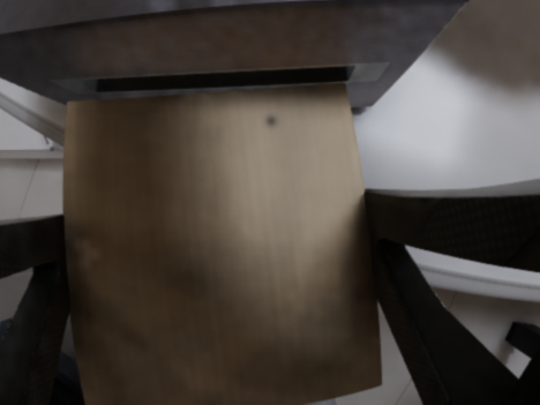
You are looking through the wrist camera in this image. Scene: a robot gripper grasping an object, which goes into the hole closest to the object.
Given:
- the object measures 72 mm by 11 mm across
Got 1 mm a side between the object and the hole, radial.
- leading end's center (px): (205, 99)
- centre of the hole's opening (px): (206, 81)
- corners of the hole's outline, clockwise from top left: (73, 80), (355, 65), (348, 81), (96, 92)
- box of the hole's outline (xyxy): [73, 65, 355, 92]
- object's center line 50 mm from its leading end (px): (220, 299)
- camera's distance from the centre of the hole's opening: 9.0 cm
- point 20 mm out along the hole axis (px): (205, 159)
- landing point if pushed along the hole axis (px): (205, 82)

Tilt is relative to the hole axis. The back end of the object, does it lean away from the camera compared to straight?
No

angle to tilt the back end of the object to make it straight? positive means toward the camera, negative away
-6°

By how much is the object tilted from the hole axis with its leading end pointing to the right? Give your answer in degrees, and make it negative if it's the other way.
-4

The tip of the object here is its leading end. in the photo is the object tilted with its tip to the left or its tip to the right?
left

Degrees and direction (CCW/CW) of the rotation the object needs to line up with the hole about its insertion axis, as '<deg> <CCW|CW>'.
11 CCW

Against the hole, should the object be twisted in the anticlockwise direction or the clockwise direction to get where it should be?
anticlockwise
